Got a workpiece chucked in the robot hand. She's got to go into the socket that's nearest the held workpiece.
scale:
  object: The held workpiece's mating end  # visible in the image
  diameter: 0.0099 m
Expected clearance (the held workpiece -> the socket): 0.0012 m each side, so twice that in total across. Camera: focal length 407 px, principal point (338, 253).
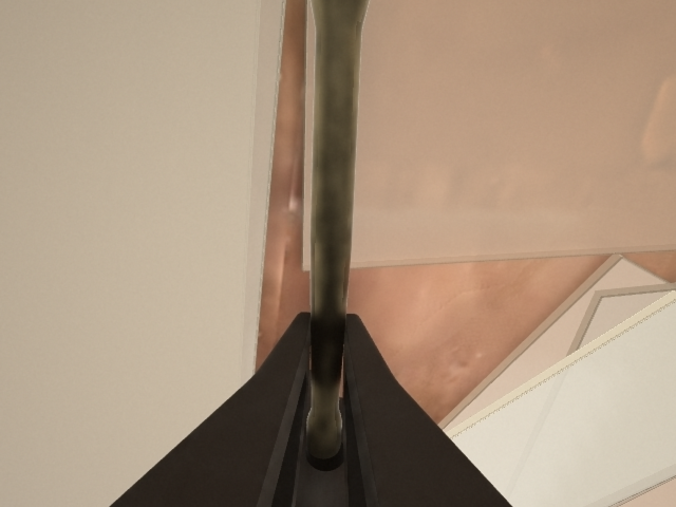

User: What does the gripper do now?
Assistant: Tilt the workpiece's tail end 2 degrees right and 7 degrees towards the camera, pivoting on its leading end. Move the workpiece 1.7 mm away from the camera. Then push it straight in.

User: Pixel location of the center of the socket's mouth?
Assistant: (325, 452)

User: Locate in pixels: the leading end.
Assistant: (323, 446)

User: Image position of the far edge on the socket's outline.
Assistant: (327, 434)

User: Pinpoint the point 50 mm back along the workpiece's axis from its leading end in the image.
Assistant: (329, 293)

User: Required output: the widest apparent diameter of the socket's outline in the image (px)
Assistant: 41 px

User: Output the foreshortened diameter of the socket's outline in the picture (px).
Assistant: 37 px

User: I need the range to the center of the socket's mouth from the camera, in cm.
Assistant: 13.7 cm

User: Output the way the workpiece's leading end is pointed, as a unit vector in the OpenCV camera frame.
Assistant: [-0.04, 0.93, 0.37]

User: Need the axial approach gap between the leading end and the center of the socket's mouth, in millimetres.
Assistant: 5.0 mm

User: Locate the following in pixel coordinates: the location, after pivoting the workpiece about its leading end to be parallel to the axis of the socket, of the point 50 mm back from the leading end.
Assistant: (334, 307)

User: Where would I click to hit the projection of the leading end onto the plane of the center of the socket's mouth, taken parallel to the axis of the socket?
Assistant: (322, 456)
